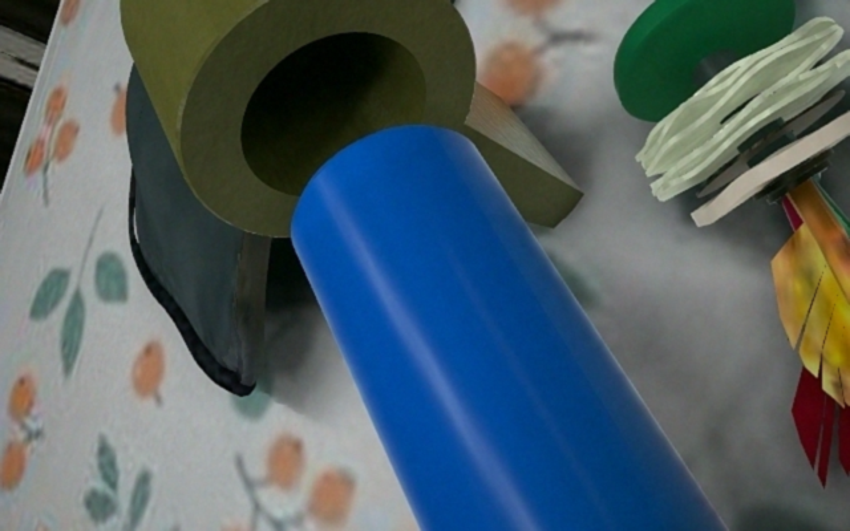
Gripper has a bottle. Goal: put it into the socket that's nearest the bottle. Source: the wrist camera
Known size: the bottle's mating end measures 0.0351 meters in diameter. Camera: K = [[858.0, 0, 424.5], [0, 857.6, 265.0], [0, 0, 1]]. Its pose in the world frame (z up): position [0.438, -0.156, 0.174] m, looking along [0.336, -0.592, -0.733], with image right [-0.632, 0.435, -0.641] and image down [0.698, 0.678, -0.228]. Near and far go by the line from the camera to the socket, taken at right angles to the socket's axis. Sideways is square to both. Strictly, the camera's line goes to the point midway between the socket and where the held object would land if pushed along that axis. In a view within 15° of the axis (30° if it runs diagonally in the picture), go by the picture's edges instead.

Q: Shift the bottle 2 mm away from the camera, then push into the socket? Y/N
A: No. That move goes the wrong way. Swing the bottle's back end 3° right and 5° towards the camera, pivoting on its leading end. Move the bottle 2 mm towards the camera. Then push it straight in.

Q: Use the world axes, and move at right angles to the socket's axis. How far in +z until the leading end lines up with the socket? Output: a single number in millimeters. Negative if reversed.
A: 2

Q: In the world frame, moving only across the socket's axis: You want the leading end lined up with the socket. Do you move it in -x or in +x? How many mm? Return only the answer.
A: -x, 1 mm

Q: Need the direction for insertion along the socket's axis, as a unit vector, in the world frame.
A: [0.00, -1.00, 0.00]

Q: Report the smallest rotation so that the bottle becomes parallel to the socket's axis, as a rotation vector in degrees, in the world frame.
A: [3, 0, 5]

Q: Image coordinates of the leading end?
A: (383, 194)

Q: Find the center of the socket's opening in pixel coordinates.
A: (337, 120)

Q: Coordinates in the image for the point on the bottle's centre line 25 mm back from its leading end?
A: (445, 307)

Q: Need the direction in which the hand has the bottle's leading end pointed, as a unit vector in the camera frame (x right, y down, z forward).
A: [-0.41, -0.75, 0.52]

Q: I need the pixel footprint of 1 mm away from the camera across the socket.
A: 4.1

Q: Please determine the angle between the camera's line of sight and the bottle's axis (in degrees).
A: 53°

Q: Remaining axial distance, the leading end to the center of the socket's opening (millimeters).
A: 19 mm

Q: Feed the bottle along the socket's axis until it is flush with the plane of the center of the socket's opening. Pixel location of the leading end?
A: (341, 129)

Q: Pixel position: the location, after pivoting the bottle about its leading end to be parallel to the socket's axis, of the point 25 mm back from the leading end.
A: (449, 296)

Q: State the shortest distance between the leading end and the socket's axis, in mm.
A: 2 mm
